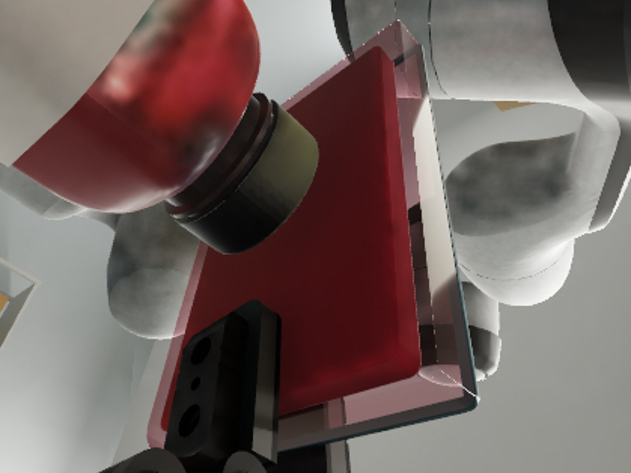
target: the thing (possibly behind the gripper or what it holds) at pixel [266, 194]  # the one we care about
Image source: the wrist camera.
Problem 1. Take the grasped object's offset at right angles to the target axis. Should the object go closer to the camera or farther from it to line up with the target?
Farther
